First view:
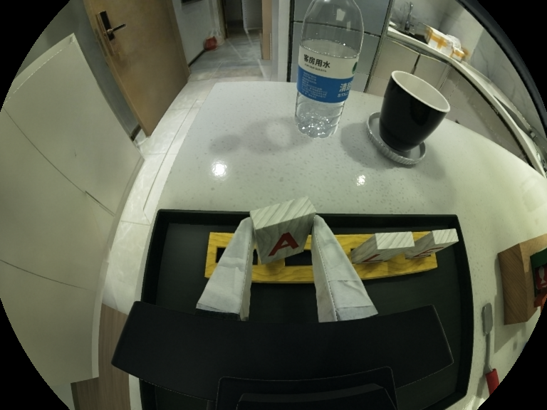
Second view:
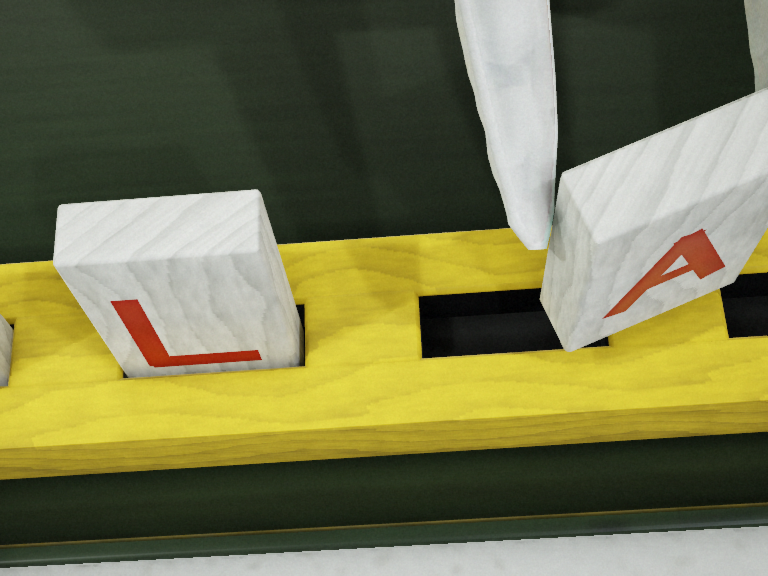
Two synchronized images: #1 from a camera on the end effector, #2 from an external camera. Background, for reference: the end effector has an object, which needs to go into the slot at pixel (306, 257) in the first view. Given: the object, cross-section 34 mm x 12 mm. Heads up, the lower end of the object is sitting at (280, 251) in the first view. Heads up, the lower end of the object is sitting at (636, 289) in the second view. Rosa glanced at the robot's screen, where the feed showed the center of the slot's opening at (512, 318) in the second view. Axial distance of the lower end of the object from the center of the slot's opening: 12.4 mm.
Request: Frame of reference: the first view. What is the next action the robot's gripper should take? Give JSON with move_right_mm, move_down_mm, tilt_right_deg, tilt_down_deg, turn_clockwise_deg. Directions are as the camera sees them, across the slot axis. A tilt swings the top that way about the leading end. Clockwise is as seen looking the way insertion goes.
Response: {"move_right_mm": 22.2, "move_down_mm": 2.2, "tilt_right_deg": 0, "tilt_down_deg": 8, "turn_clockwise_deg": 20}

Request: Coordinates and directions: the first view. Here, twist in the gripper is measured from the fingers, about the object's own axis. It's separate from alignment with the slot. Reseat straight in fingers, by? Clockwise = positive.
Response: +20°
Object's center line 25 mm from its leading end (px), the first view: (281, 237)
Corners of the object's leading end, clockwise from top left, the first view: (256, 251), (297, 238), (303, 251), (261, 265)
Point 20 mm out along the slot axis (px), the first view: (310, 251)
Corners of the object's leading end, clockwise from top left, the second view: (537, 296), (706, 225), (737, 282), (566, 355)
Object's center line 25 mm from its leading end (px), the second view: (656, 240)
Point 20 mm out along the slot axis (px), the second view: (514, 270)
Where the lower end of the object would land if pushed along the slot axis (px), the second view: (629, 318)
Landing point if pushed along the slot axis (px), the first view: (279, 255)

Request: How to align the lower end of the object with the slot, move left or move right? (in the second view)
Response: Left

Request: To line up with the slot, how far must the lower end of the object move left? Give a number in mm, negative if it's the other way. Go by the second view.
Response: 22.0

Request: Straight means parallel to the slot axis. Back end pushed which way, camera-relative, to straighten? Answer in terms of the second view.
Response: Away from the camera.

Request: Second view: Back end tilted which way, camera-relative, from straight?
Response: Toward the camera.
